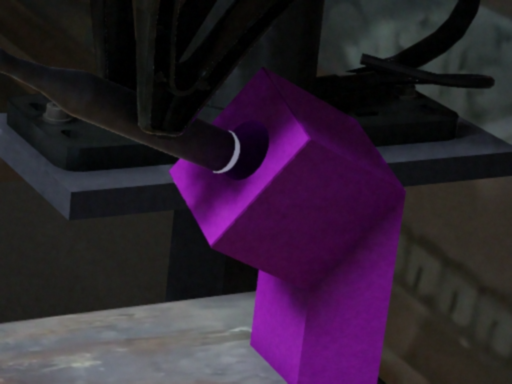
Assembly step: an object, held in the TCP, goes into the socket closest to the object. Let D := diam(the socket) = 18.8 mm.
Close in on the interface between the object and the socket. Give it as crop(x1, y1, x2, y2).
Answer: crop(90, 30, 290, 230)
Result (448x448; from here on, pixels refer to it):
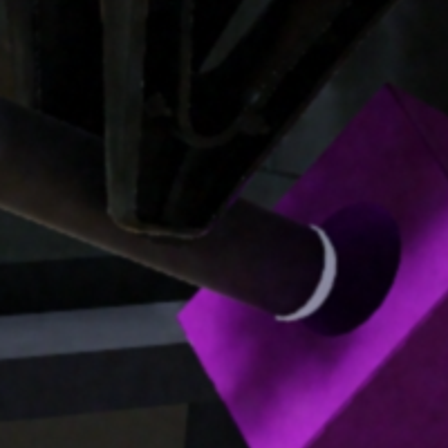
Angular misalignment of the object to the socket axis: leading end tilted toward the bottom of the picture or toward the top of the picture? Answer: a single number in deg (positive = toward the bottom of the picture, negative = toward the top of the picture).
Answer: -4
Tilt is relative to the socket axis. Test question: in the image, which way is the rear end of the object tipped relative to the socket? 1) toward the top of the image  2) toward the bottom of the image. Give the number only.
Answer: 2
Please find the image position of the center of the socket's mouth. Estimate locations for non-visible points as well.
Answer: [346, 269]
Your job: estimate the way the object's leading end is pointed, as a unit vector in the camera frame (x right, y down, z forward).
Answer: [0.70, 0.28, 0.66]
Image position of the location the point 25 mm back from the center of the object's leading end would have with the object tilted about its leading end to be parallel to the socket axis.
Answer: [179, 211]
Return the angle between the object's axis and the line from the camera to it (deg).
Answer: 50
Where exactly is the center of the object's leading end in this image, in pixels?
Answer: [310, 278]
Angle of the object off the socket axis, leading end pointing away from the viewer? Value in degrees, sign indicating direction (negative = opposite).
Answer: -1
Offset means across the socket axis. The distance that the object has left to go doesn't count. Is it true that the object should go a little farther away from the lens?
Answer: No
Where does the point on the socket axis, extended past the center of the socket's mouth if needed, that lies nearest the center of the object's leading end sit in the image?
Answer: [340, 265]
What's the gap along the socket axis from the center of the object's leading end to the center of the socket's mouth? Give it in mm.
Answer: 1.3 mm
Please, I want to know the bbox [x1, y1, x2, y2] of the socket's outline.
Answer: [294, 202, 400, 336]
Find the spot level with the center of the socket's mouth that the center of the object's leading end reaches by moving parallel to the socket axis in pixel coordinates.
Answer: [317, 281]
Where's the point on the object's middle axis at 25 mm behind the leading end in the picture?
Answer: [171, 221]
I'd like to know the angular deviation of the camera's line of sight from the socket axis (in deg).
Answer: 48
